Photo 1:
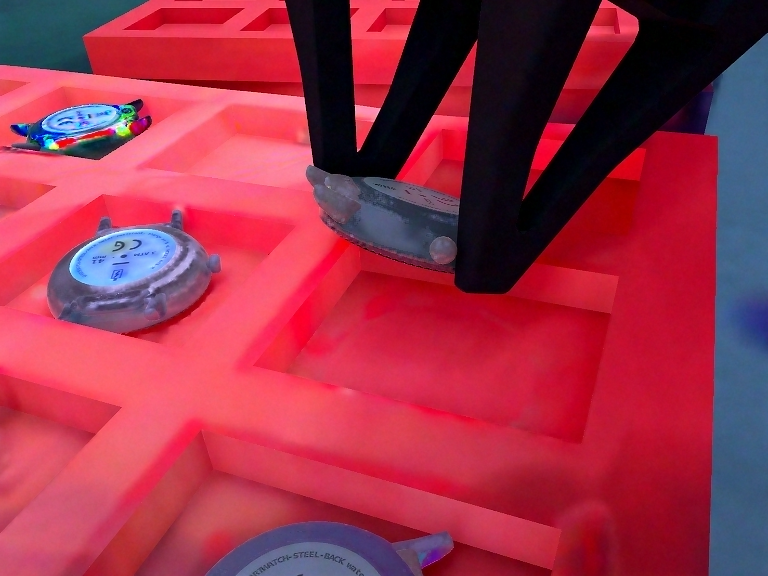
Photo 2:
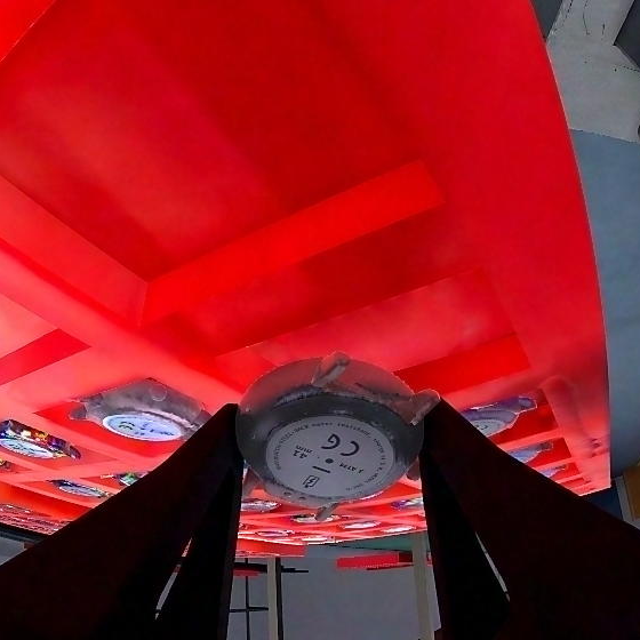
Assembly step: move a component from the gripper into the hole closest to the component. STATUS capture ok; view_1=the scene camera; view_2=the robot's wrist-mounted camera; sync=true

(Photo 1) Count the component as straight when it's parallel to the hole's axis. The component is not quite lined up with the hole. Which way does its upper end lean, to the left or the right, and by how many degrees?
To the right, 18°
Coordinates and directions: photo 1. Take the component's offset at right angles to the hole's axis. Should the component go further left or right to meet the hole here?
right
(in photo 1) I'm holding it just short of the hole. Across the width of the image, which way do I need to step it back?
To the right.
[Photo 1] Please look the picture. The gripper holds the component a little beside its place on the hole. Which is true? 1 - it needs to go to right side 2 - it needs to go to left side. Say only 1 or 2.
1
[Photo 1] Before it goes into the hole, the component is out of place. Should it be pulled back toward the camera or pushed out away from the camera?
Pulled back
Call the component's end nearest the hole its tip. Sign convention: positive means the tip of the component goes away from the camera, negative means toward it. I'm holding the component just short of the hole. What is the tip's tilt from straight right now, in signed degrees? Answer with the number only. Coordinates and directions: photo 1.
-19
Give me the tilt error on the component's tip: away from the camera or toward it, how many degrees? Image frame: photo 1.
Toward the camera, 19°
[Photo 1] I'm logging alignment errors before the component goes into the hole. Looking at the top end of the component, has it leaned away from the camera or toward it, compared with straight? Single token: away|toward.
away
